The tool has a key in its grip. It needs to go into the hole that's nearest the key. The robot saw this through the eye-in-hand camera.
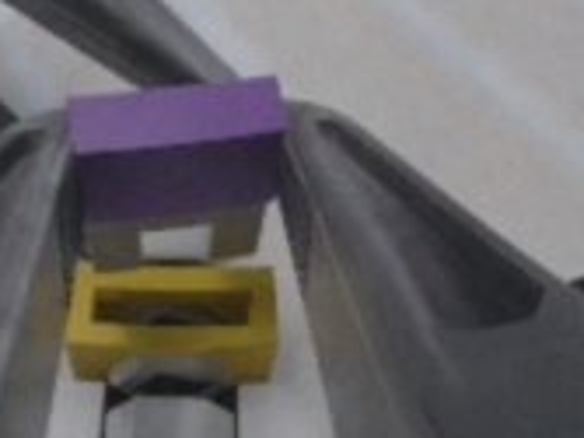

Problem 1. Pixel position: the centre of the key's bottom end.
(174, 261)
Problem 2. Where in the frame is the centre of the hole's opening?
(172, 307)
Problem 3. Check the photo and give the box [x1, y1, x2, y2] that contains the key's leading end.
[98, 244, 249, 276]
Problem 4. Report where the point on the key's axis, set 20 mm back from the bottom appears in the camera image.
(175, 204)
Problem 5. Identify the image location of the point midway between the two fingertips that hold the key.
(177, 145)
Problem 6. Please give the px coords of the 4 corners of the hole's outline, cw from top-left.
(94, 288), (252, 290), (254, 324), (90, 322)
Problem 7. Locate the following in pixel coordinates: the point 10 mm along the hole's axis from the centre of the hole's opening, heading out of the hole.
(172, 279)
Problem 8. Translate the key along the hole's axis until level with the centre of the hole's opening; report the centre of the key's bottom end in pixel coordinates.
(174, 284)
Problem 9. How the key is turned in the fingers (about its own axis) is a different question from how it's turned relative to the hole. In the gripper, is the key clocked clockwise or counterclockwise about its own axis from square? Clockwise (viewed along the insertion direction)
counterclockwise
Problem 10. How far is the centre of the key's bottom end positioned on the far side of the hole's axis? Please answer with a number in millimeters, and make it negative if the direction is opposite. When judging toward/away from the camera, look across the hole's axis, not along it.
4.3
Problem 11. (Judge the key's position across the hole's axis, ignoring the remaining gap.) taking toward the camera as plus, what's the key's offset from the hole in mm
-4.3 mm
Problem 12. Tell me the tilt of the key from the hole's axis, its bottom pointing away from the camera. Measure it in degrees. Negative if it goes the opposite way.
7
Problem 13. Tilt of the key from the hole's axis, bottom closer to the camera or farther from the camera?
farther
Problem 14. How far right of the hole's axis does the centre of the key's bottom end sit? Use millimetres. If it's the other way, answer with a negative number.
0.3
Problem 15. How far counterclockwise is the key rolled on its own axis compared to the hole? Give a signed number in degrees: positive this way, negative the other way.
9
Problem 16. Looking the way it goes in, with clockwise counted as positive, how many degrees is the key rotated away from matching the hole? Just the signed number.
-9
